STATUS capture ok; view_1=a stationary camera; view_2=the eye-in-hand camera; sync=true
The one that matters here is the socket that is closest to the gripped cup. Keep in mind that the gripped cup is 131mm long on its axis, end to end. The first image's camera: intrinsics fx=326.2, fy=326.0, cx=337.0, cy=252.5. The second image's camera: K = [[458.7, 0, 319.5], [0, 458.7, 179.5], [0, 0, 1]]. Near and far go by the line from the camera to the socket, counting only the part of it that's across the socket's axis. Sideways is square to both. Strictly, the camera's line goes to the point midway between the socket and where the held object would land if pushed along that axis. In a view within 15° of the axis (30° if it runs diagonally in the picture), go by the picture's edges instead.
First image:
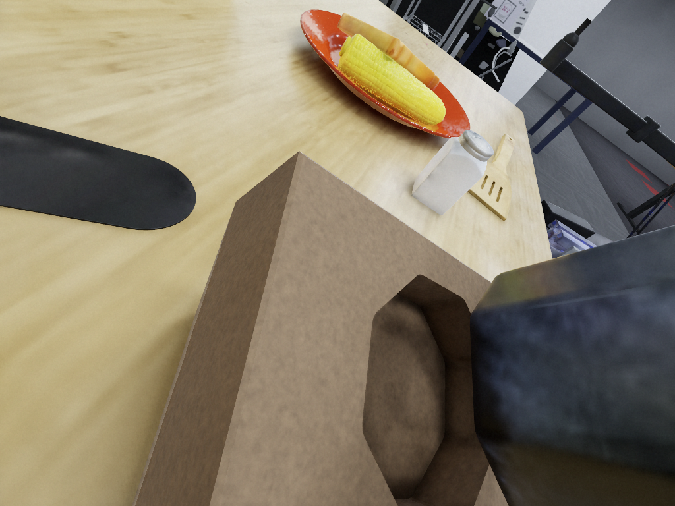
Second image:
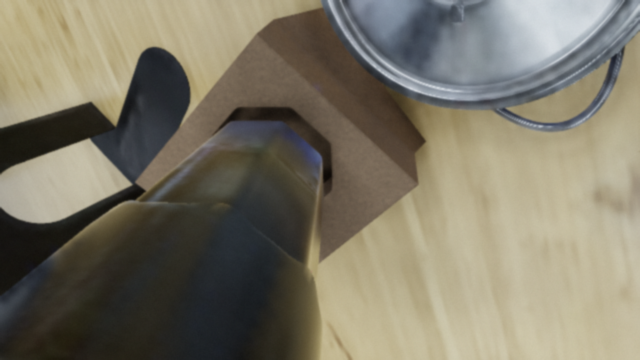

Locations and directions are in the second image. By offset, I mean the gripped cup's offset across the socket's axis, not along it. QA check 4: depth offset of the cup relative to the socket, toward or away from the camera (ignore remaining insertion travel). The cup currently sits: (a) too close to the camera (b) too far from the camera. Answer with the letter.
a
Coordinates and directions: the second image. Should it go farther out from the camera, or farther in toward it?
Farther out from the camera, 4.9 mm.
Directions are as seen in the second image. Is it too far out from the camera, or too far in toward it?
Too far in toward the camera, 4.9 mm.
